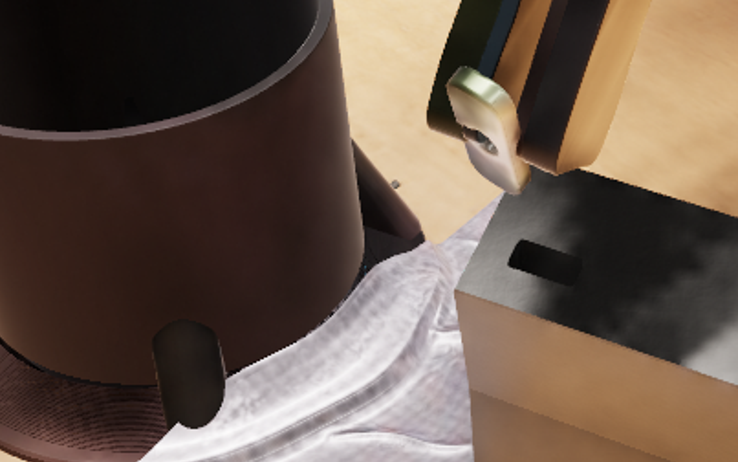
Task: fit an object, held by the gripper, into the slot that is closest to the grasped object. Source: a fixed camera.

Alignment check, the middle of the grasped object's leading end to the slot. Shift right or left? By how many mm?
right, 5.0 mm

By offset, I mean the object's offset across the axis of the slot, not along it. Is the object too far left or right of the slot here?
left

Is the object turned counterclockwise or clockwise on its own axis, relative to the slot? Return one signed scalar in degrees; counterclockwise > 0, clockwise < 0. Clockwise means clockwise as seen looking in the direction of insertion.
-14.3

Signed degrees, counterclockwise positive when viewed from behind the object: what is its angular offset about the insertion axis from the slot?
-14.3

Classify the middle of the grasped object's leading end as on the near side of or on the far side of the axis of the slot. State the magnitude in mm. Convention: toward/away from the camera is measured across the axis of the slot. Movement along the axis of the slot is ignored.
near side, 7.7 mm

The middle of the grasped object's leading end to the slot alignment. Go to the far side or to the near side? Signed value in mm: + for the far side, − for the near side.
+7.7

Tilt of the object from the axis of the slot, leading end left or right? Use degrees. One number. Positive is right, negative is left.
+4.2

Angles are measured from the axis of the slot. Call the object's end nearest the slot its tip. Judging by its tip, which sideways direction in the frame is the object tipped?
Right

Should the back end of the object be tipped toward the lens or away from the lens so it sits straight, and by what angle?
Away from the lens, 11.0°

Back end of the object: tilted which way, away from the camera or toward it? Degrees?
Toward the camera, 11.0°
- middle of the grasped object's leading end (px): (503, 178)
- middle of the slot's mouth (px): (545, 262)
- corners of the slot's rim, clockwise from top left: (519, 238), (585, 259), (572, 288), (505, 265)
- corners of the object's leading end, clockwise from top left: (488, 157), (531, 183), (518, 201), (475, 174)
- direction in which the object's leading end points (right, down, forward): [0.14, 0.36, 0.92]
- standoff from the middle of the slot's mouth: 33.4 mm
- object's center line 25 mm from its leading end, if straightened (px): (491, 56)
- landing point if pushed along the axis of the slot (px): (516, 308)
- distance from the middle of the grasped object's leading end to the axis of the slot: 9.2 mm
